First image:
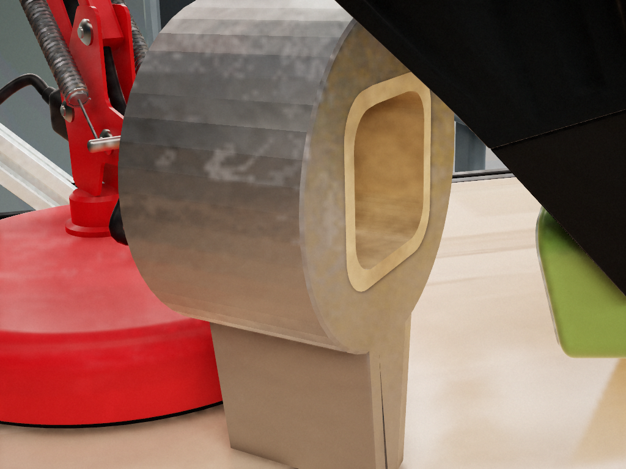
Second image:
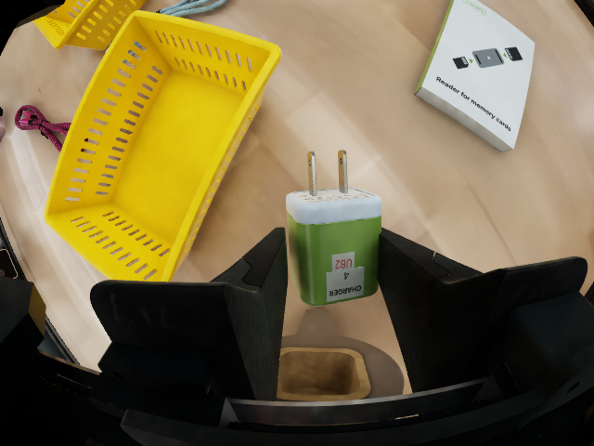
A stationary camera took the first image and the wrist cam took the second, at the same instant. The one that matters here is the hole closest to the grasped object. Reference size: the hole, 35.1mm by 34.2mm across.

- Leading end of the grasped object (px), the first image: (558, 254)
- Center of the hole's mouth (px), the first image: (392, 178)
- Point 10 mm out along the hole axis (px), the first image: (436, 183)
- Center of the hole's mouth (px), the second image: (317, 370)
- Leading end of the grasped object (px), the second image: (333, 285)
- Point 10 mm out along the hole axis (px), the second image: (318, 352)
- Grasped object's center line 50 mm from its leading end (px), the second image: (330, 166)
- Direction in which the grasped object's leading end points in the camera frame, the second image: [0.06, 0.96, 0.26]
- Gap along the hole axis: 37 mm
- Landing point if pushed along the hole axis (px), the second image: (328, 359)
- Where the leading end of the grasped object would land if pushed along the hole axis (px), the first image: (382, 229)

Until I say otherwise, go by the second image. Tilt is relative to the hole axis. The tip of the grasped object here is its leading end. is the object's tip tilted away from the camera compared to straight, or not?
yes

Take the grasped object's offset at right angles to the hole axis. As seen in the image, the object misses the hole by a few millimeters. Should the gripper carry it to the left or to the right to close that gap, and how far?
To the left, 4 mm

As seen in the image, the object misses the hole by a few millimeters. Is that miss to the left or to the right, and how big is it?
To the right, 4 mm

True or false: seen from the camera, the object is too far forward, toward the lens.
False

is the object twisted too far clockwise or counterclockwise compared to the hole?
counterclockwise

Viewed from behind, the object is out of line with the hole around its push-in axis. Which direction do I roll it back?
Clockwise

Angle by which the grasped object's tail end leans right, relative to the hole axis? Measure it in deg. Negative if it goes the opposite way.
-3

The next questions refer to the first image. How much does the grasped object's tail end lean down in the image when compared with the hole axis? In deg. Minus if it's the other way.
-12

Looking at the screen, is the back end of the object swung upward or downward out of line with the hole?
upward
